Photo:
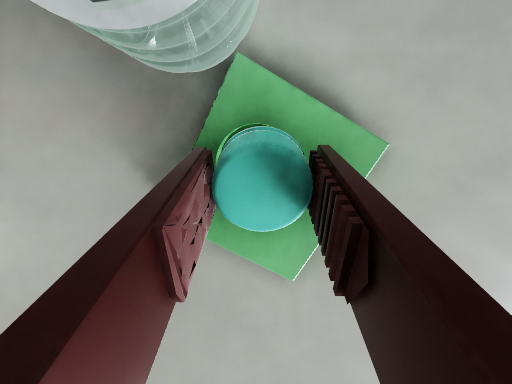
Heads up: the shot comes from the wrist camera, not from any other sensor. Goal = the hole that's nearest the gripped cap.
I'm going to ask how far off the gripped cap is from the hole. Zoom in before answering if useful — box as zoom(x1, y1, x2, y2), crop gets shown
zoom(130, 60, 320, 250)
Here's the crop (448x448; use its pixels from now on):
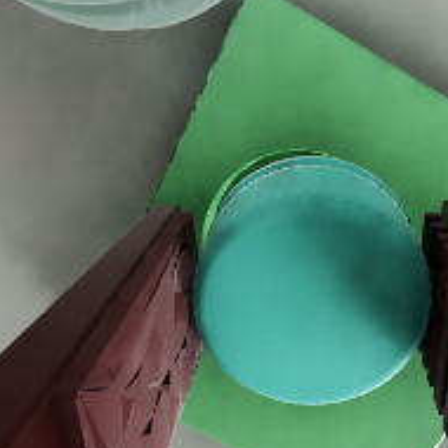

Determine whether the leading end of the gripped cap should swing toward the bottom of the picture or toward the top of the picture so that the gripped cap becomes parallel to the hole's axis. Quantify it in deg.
13.5° down

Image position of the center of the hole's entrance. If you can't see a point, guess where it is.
[297, 249]

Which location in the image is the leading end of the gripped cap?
[310, 261]

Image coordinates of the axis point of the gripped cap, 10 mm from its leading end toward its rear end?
[311, 289]

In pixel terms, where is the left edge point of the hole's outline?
[201, 249]

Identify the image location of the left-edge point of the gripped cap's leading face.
[207, 260]

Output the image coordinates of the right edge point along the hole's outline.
[393, 250]

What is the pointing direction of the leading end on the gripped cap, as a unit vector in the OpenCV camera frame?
[0.01, -0.50, 0.87]

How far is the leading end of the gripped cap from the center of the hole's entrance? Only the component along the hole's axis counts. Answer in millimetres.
Can't tell exactly when looking along the axis: about 6 to 17 mm. A side view would help.

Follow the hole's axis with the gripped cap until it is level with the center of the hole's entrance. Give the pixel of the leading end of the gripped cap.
[310, 250]

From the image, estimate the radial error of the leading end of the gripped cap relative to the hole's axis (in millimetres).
2
